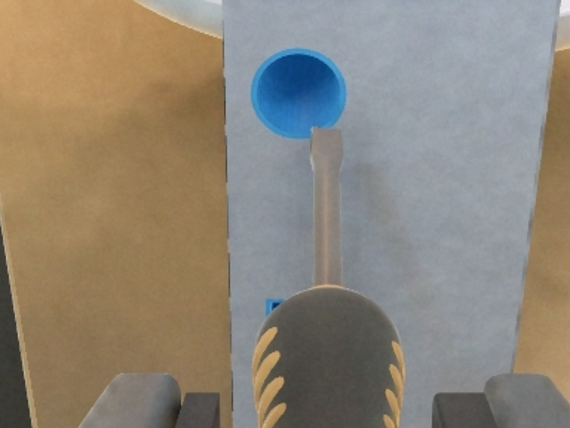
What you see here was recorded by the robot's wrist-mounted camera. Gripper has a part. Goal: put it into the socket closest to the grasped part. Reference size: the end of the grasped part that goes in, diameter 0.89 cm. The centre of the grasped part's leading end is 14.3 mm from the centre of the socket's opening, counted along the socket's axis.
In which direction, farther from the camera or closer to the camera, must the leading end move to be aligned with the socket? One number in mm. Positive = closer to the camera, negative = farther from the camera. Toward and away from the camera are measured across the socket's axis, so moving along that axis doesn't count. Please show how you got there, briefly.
Leading end at (326, 131), socket at (298, 94)
Gap along the axis ≈ 14.3 mm
Pushed straight in, it lands at (327, 72)
Its miss has a component of 23.0 px closer to the camera
Scale that way ≈ 8.29 px/mm
Offset = 23.0 / 8.29 = 2.8 mm
Final answer: -2.8

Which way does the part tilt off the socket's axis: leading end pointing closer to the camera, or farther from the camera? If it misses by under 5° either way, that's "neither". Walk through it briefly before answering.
If it were straight, the part would be seen about 27° from end-on
It's seen about 26° from end-on
Its rear end leans 27 - 26 = 1° closer to the camera, so its leading end points farther from the camera
Final answer: neither

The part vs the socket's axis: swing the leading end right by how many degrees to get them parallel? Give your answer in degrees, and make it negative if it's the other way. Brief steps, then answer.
Leading end at (326, 131)
50 mm back along its center line: (330, 406)
If it were straight, that would be at (324, 413)
The difference has a component of 5.7 px right
At about 12.05 px/mm, that's 5.7 / 12.05 = 0.5 mm
Its rear end leans asin(0.5 / 50) = 1° that way, so its leading end points left
Final answer: 1
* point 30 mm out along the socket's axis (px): (293, 229)
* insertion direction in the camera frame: [0.01, -0.68, 0.73]
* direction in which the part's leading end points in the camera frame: [0.00, -0.67, 0.74]
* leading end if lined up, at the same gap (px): (296, 154)
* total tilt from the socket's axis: 1°
